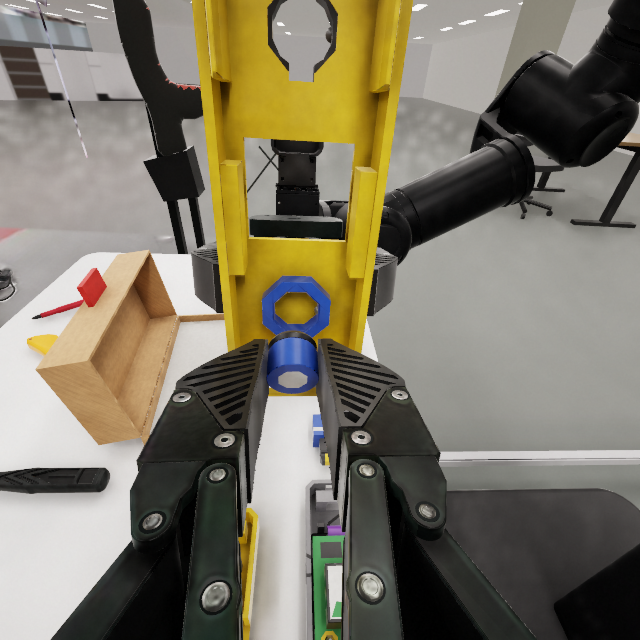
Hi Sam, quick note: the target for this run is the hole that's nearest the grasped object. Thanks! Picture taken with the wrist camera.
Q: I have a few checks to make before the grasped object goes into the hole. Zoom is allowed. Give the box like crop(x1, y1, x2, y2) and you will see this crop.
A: crop(220, 250, 370, 400)
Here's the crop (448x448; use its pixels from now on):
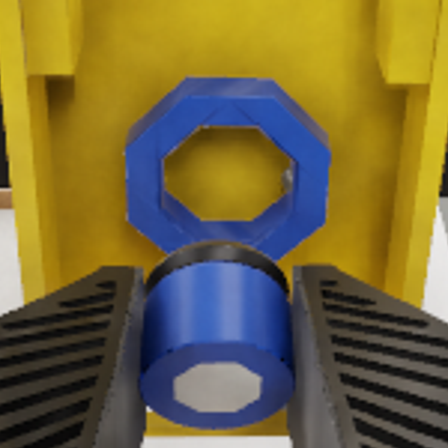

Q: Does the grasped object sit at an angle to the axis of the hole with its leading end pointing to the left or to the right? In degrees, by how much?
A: 0.0°

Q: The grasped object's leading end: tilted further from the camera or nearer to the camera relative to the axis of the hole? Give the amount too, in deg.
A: Nearer, 14.7°

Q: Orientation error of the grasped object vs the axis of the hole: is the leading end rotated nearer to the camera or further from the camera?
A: Nearer
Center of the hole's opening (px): [227, 188]
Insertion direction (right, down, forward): [-0.07, -0.52, 0.85]
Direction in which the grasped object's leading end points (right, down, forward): [-0.06, -0.72, 0.69]
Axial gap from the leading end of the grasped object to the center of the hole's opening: 29 mm
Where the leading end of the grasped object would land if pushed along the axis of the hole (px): [216, 185]
